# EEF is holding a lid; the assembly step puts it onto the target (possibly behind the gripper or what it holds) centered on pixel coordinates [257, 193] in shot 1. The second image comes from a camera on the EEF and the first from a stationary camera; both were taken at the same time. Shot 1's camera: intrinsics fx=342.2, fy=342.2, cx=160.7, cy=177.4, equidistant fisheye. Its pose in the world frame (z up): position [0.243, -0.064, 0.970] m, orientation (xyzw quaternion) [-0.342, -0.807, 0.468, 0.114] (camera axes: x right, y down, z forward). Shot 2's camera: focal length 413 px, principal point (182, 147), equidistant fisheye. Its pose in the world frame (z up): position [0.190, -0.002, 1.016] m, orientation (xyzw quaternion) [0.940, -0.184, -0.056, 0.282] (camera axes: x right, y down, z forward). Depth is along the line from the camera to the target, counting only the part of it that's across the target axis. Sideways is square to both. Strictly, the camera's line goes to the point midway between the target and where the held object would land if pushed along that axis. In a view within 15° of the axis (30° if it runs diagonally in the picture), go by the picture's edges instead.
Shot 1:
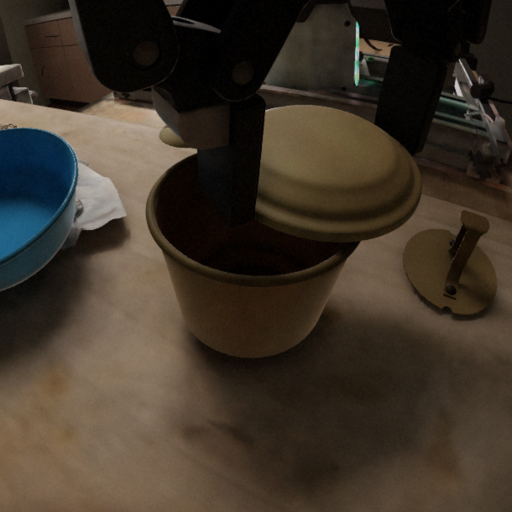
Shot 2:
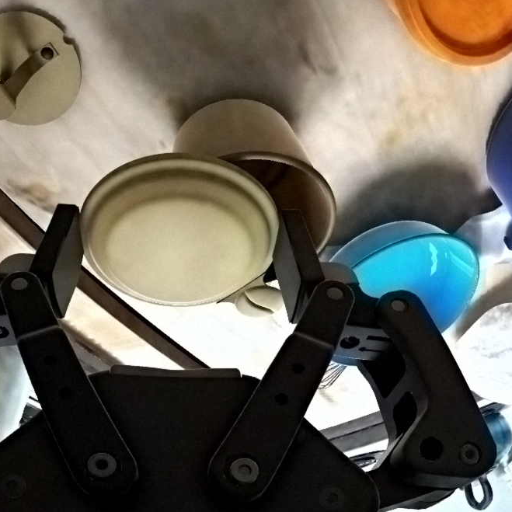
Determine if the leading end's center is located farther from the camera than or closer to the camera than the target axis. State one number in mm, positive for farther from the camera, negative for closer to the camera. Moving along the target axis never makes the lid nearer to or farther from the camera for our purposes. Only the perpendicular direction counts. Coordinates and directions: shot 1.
16.9
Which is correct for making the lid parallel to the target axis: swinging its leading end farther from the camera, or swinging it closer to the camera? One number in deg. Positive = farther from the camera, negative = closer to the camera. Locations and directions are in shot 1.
-2.7
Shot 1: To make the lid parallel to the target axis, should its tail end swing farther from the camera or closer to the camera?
farther
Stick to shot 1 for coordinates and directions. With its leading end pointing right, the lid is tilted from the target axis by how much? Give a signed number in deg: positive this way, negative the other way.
-2.5
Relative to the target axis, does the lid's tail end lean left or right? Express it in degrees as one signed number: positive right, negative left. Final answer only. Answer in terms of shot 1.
2.5
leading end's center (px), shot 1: (318, 161)
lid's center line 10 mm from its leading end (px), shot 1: (322, 135)
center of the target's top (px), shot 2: (247, 231)
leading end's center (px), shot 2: (179, 239)
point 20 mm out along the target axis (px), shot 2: (253, 272)
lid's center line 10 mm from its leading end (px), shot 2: (178, 258)
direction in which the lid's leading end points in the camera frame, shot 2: [0.00, -0.50, 0.87]
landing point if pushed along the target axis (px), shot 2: (179, 232)
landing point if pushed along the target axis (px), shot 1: (317, 170)
